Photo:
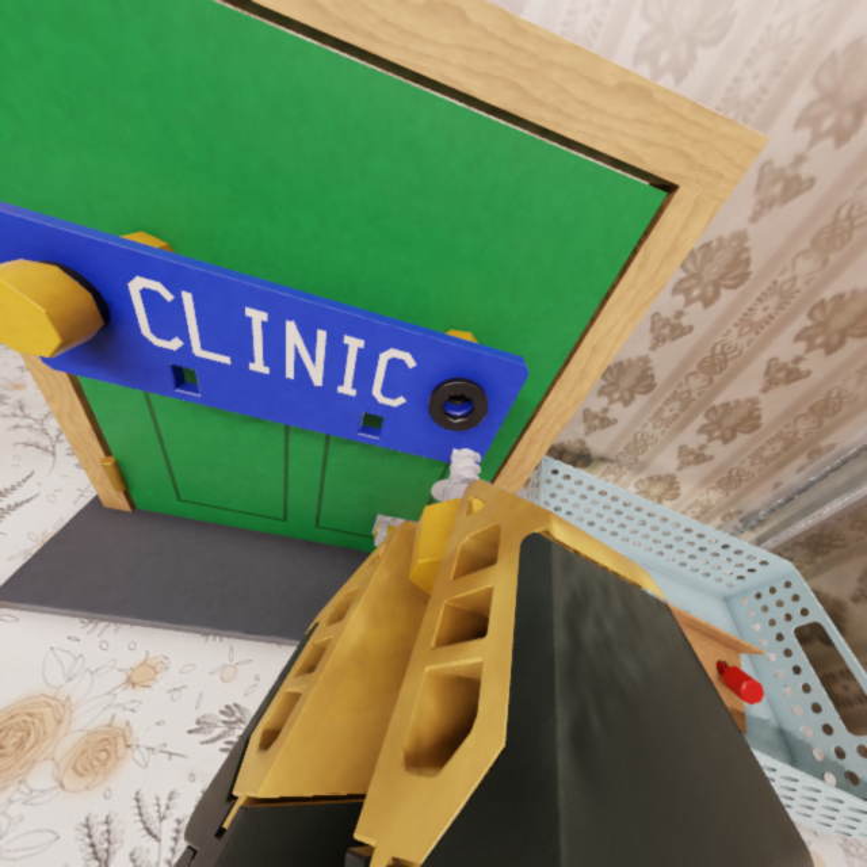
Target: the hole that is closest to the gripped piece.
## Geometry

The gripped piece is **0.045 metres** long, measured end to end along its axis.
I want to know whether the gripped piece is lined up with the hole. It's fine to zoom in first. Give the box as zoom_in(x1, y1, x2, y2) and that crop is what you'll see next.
zoom_in(380, 360, 550, 530)
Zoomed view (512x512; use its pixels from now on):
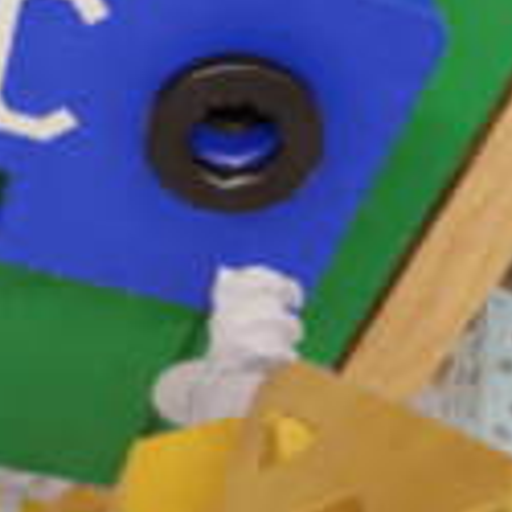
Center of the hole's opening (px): x=234, y=145
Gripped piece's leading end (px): x=258, y=283
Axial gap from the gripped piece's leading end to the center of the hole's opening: 0.0242 m
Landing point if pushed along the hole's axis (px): x=250, y=160
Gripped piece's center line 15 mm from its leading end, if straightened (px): x=264, y=381
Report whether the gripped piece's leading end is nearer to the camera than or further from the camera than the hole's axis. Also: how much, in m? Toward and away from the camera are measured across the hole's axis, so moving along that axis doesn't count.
Further, 0.0026 m
